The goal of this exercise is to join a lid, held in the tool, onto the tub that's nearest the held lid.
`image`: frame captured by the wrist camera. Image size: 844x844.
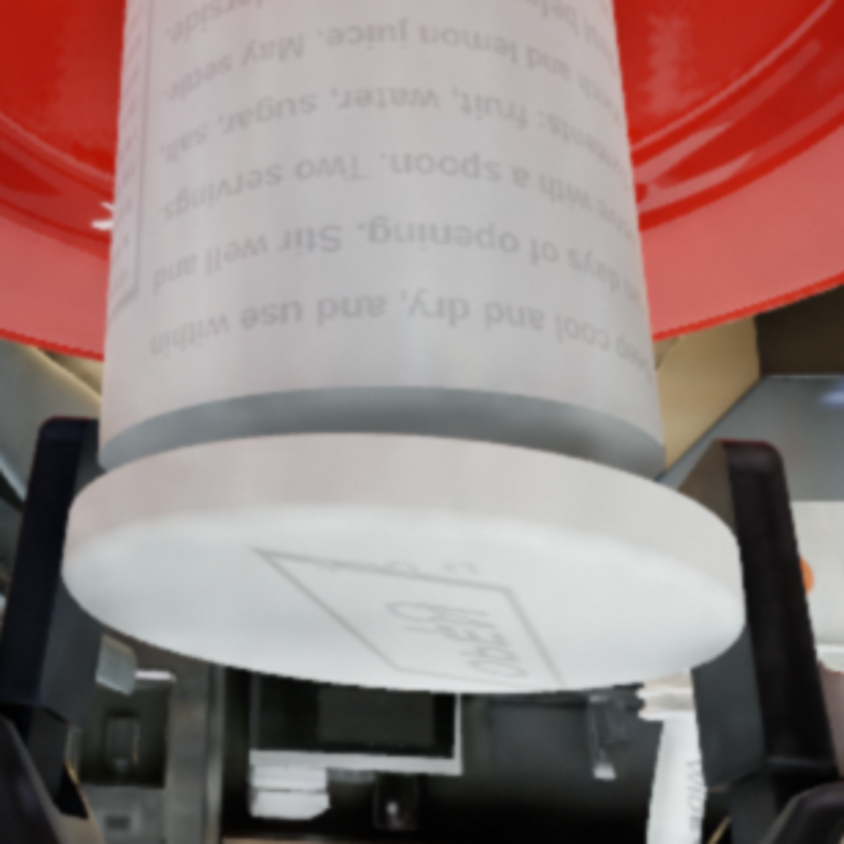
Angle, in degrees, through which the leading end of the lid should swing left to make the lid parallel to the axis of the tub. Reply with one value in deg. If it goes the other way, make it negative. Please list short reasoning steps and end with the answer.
Leading end at (384, 559)
10 mm back along its center line: (380, 638)
If it were straight, that would be at (385, 640)
The difference has a component of 4.8 px left
At about 8.28 px/mm, that's 4.8 / 8.28 = 0.6 mm
Its tail end leans asin(0.6 / 10) = 3° that way, so its leading end points right
Final answer: 3
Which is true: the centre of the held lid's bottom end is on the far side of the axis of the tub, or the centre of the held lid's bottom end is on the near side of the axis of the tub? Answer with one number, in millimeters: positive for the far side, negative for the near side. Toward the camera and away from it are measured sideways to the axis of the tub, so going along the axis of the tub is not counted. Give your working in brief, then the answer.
Leading end at (384, 559), tub at (369, 479)
Gap along the axis ≈ 12.0 mm
Pushed straight on, it lands at (382, 467)
Its miss has a component of 11.6 px to the near side
Scale that way ≈ 1.93 px/mm
Offset = 11.6 / 1.93 = 6.0 mm
Final answer: -6.0
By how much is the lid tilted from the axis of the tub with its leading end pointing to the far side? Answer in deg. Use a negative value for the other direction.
7
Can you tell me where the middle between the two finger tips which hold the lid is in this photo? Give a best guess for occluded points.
(390, 389)
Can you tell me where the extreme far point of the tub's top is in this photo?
(371, 534)
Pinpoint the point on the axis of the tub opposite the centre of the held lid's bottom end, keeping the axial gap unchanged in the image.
(370, 567)
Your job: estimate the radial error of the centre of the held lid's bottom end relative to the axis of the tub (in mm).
6.2
